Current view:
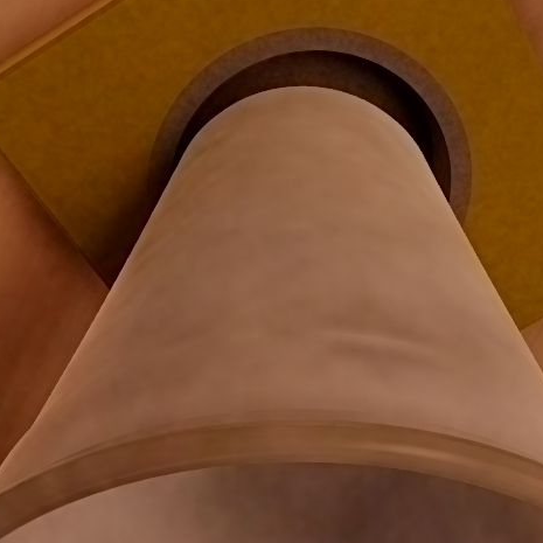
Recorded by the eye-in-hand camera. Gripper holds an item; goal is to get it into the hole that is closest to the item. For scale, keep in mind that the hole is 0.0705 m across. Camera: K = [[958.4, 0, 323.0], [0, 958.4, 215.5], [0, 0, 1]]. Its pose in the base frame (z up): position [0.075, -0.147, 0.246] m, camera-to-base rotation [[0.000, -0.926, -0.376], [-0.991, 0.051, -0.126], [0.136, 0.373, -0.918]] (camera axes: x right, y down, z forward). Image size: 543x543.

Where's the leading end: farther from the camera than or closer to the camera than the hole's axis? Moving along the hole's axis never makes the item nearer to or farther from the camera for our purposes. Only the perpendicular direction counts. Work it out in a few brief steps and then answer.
Leading end at (303, 200), hole at (313, 190)
Gap along the axis ≈ 7.9 mm
Pushed straight in, it lands at (300, 188)
Its miss has a component of 6.0 px closer to the camera
Scale that way ≈ 3.75 px/mm
Offset = 6.0 / 3.75 = 1.6 mm
Answer: Closer
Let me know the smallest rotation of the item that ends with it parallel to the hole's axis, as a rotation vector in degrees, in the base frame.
[7, 11, 0]
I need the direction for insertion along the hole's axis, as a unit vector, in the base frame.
[0.00, 0.00, -1.00]
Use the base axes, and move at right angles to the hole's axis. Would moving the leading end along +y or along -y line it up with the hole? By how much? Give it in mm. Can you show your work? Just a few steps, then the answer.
Move right ≈ 2.9 mm, along [0.30, -0.95, 0.00]
Move farther from the camera ≈ 1.6 mm, along [-0.95, -0.30, 0.00]
y: 2.9 × -0.95 + 1.6 × -0.3 = -3.2 mm
Answer: -y, 3.2 mm
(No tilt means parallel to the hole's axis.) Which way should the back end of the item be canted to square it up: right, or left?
It should be canted right.
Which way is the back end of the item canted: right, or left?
It's canted left.
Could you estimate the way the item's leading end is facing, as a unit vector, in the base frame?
[0.19, -0.12, -0.97]
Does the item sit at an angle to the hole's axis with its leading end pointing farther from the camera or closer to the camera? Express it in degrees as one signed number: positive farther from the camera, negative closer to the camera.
-8
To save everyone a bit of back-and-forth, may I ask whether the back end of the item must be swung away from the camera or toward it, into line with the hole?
Toward
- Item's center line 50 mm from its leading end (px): (302, 335)
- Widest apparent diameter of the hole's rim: 283 px
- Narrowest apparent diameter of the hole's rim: 263 px
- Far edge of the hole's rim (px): (353, 308)
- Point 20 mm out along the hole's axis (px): (324, 221)
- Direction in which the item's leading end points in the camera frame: [-0.01, -0.54, 0.84]
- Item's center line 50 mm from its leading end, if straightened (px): (334, 293)
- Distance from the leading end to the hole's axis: 3.3 mm
